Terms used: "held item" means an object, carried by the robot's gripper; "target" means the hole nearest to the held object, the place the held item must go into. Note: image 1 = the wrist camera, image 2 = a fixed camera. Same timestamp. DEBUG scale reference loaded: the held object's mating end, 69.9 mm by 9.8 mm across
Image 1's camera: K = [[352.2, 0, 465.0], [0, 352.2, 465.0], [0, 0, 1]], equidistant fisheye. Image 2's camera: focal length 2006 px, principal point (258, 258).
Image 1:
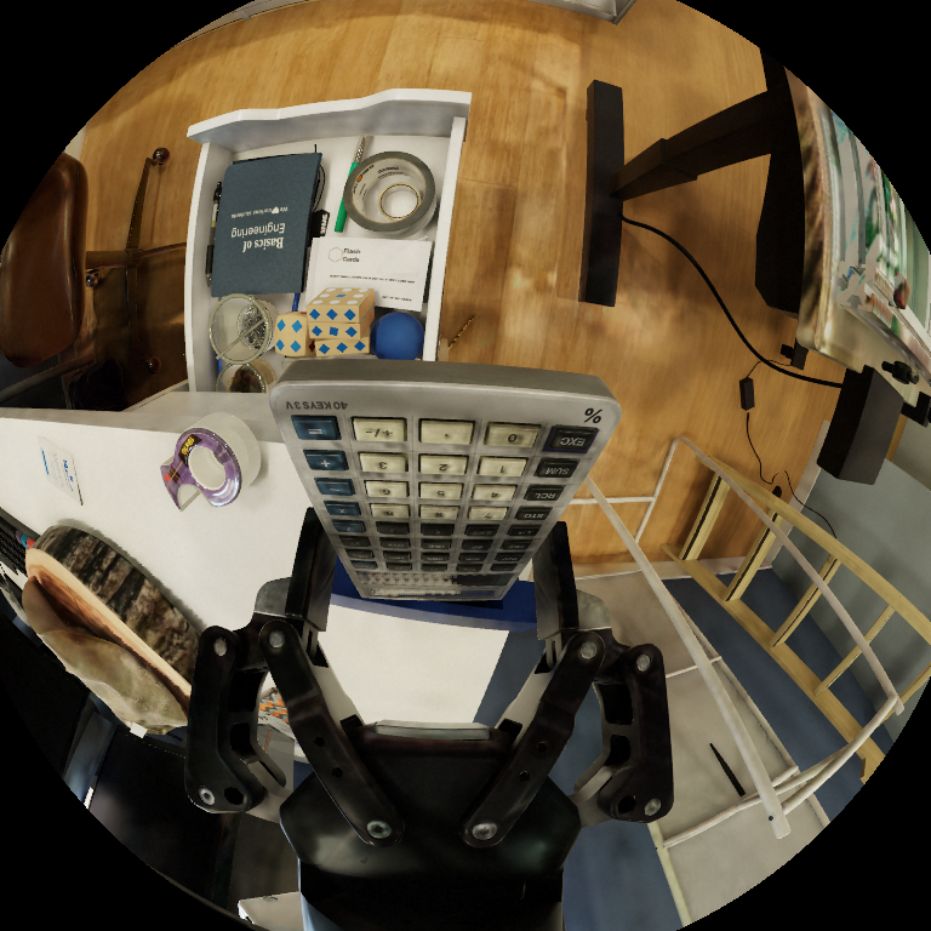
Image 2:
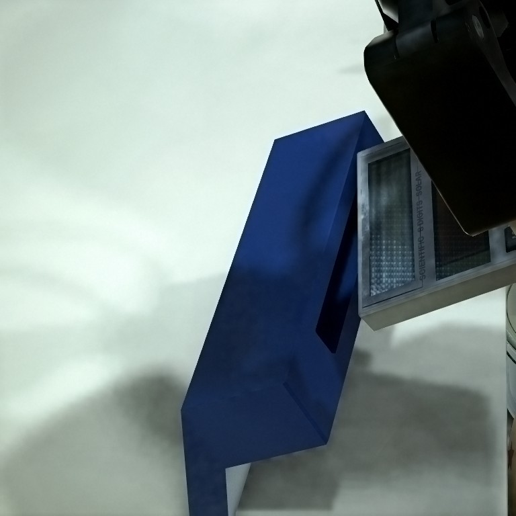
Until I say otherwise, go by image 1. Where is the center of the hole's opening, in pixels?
(438, 591)
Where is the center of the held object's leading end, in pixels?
(431, 591)
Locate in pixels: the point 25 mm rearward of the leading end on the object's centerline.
(433, 576)
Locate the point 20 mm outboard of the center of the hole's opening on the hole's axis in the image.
(446, 581)
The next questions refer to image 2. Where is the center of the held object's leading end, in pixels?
(363, 240)
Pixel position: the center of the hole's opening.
(348, 260)
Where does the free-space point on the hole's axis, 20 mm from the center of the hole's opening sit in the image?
(408, 243)
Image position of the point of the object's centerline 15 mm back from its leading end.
(410, 223)
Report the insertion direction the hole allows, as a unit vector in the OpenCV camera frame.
[-0.84, 0.25, 0.48]
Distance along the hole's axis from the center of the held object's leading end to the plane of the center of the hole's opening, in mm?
5 mm
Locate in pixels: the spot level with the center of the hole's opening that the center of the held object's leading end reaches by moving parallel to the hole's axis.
(347, 245)
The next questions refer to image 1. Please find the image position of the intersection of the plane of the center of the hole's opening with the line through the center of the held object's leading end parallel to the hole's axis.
(429, 594)
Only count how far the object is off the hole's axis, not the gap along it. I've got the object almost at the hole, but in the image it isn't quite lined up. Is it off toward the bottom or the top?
bottom
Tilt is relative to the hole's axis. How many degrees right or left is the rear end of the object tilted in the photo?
9° left.
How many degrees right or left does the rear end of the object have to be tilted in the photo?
9° right.
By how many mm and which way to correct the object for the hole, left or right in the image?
4 mm right
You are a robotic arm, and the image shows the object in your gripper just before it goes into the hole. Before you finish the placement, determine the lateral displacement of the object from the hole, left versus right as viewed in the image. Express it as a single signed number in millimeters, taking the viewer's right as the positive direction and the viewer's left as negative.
-4 mm
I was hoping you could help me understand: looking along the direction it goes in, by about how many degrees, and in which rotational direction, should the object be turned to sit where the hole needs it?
6° clockwise
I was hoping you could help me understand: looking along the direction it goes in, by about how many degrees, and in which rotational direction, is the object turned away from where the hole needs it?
6° counterclockwise
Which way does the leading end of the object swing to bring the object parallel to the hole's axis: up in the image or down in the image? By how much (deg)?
3 degrees up
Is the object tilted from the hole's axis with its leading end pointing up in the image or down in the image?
down
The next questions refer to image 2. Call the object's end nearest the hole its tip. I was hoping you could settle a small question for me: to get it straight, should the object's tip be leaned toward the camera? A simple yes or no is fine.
No
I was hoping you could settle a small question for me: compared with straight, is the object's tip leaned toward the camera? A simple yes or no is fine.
Yes
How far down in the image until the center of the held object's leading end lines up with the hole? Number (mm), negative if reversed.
4
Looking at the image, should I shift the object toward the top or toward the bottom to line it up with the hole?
Shift it toward the bottom of the image.
